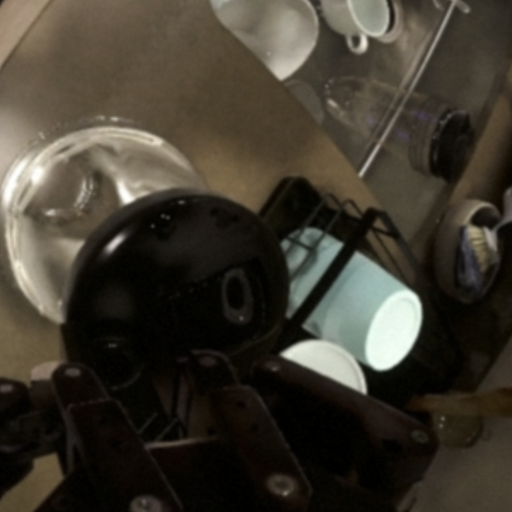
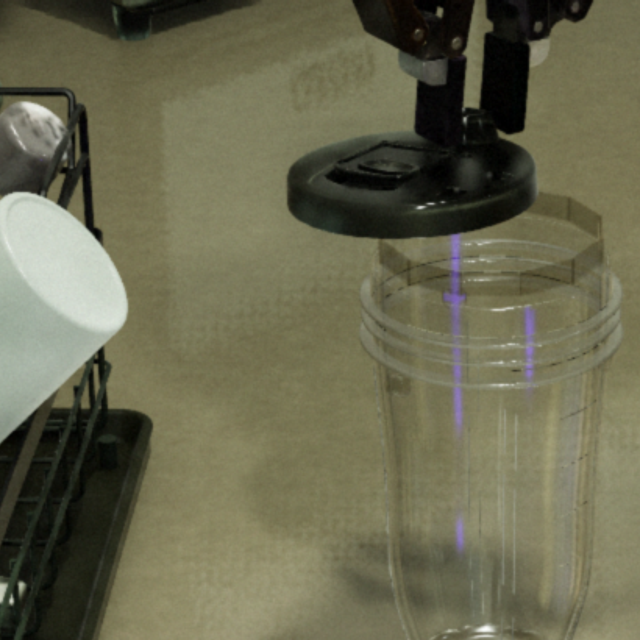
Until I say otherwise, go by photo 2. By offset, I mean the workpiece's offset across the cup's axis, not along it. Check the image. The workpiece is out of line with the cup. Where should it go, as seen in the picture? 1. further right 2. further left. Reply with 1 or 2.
1
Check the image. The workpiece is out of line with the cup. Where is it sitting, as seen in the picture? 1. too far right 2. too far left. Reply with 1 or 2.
2
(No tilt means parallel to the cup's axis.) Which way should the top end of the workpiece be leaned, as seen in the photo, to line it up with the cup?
Right
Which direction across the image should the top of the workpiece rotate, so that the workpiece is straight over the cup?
Right
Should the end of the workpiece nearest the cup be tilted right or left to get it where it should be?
left
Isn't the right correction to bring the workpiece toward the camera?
Yes
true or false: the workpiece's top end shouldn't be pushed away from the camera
true
